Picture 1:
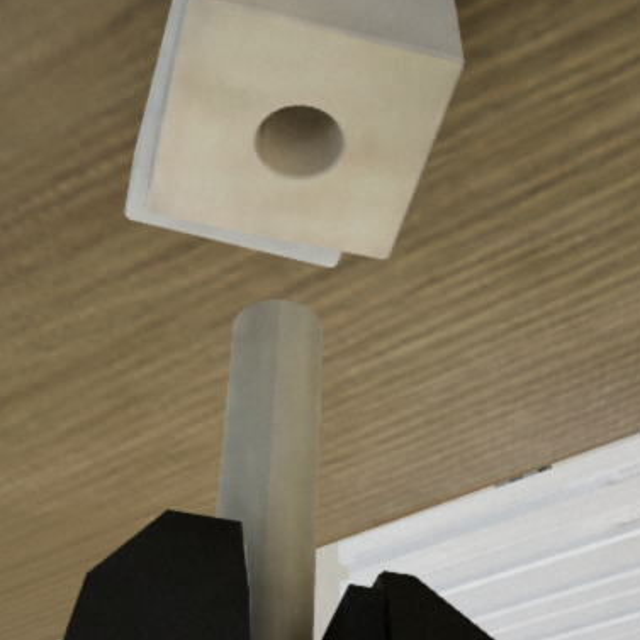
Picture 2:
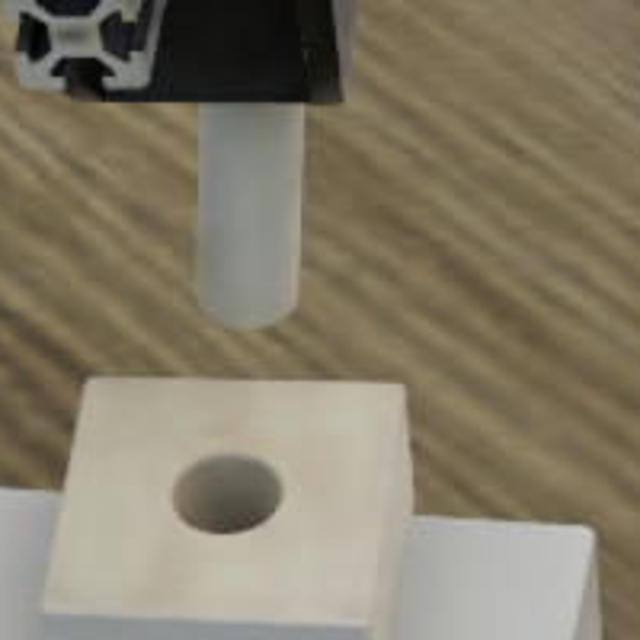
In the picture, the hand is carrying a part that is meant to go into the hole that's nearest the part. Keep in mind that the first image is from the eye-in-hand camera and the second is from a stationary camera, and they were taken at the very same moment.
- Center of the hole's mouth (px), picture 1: (299, 144)
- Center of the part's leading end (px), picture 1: (278, 328)
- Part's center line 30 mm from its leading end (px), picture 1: (261, 607)
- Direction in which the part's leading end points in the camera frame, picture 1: [0.04, -0.79, 0.61]
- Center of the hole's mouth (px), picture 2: (226, 492)
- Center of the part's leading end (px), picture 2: (247, 293)
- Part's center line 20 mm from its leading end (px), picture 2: (251, 125)
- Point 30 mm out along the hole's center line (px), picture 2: (201, 246)
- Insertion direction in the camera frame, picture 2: [0.09, 0.71, 0.69]
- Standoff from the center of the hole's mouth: 25.5 mm
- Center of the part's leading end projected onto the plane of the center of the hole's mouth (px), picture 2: (267, 502)
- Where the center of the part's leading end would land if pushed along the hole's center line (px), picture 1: (282, 168)
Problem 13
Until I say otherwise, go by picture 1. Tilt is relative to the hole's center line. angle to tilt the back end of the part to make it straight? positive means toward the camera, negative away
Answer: +5.0°
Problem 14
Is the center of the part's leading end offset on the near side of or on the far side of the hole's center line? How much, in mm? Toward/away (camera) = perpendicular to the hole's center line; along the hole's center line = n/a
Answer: Far side, 3.4 mm
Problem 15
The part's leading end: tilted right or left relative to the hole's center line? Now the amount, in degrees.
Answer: Right, 1.6°
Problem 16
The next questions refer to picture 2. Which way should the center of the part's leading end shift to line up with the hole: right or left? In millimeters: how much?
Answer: Left, 3.5 mm
